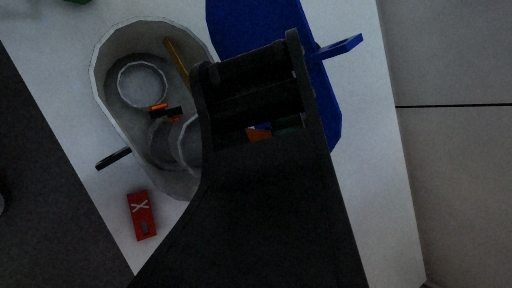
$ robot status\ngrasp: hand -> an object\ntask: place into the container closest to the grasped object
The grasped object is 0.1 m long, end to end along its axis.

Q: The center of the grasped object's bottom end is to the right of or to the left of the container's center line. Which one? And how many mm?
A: 1 mm right
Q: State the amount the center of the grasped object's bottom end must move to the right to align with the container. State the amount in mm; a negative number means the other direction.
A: -1
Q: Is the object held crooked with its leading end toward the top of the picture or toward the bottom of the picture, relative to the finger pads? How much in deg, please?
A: Unclear from this view: probably between 37 degrees up and 7 degrees down. I'd look again from closer, or from another side.
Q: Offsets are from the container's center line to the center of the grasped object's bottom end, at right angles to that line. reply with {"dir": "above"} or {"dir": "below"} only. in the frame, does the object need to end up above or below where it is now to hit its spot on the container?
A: {"dir": "below"}
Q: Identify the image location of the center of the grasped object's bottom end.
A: (199, 140)
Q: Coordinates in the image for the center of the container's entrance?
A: (179, 144)
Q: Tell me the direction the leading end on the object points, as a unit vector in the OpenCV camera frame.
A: [-0.45, -0.09, 0.89]
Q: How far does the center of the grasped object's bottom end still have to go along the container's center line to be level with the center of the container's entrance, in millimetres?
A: Unclear from nearly end-on: roughly 51 to 81 mm. A side view would help.
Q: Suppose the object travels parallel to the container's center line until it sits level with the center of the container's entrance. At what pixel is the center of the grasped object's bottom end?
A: (180, 133)
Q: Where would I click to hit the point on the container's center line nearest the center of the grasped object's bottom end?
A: (198, 154)
